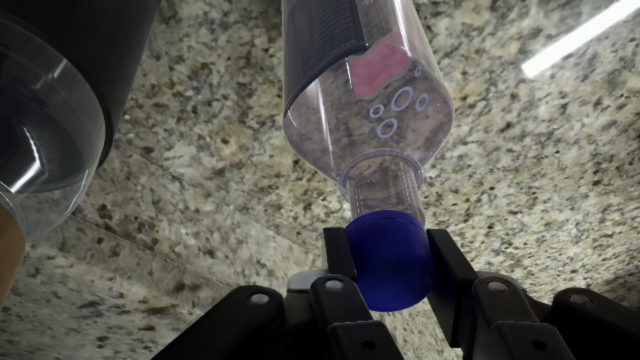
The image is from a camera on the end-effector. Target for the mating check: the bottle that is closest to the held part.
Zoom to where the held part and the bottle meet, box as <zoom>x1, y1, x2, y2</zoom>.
<zoom>280, 190, 430, 340</zoom>
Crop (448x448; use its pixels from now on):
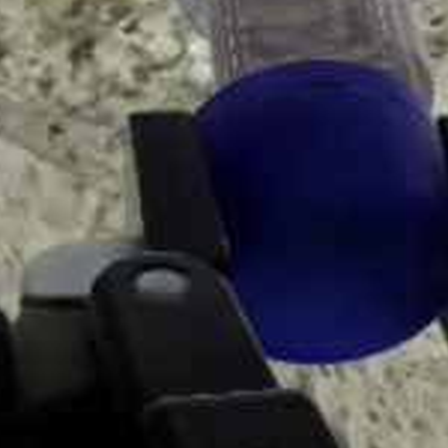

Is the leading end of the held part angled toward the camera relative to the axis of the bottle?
No

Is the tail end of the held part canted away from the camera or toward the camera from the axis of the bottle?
Toward

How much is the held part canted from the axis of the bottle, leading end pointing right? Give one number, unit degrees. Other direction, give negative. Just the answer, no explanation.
0
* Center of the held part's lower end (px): (305, 154)
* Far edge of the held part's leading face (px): (322, 238)
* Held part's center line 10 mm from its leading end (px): (317, 221)
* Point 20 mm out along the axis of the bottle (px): (355, 252)
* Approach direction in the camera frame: [-0.06, -0.72, 0.69]
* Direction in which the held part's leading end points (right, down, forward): [-0.03, -0.63, 0.77]
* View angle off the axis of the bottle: 52 degrees

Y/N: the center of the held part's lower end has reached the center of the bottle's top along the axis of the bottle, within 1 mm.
No
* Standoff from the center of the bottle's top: 6.0 mm
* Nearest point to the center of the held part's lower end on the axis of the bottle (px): (334, 147)
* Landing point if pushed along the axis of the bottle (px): (298, 113)
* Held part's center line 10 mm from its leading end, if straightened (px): (319, 228)
